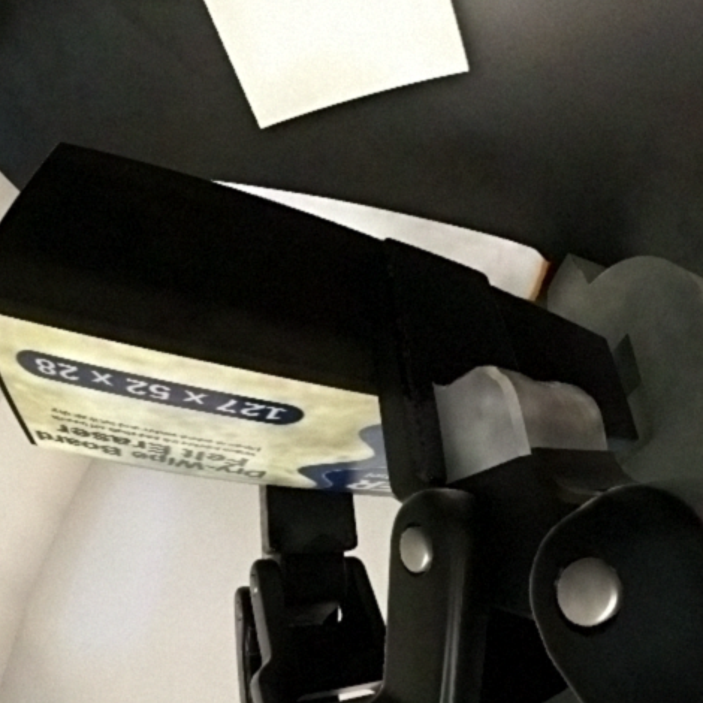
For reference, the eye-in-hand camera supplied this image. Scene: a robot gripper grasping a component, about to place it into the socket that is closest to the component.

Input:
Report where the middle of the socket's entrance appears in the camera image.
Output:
[585, 437]
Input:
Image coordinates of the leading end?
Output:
[550, 426]
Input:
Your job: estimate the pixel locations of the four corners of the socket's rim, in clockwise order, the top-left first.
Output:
[627, 332], [656, 436], [543, 526], [540, 437]
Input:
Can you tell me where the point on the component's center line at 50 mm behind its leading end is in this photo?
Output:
[406, 397]
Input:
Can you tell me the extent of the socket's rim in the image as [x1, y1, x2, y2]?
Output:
[540, 332, 656, 526]
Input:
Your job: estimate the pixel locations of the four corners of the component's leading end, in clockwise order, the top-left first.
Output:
[481, 416], [606, 337], [642, 440], [497, 502]
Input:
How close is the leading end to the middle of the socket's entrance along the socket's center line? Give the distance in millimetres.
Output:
14.2 mm
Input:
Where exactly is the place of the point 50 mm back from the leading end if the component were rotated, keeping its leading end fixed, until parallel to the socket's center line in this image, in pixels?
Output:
[381, 384]
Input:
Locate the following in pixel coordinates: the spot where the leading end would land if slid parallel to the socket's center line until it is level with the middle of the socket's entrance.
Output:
[590, 436]
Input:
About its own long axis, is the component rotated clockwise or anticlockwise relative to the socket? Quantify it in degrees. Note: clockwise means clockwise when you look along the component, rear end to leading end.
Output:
clockwise, 5 deg
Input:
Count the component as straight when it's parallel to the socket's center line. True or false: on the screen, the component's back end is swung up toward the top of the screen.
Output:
False
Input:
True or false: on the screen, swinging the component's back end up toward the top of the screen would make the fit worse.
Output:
False
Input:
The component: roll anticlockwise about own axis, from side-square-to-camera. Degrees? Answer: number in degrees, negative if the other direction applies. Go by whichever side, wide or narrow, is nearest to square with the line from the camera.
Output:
32
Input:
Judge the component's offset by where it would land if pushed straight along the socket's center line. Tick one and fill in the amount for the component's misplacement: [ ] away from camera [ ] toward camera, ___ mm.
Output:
Toward camera, 2.7 mm
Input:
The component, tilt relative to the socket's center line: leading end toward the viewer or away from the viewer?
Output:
away
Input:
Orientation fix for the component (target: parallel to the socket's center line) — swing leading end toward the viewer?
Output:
yes
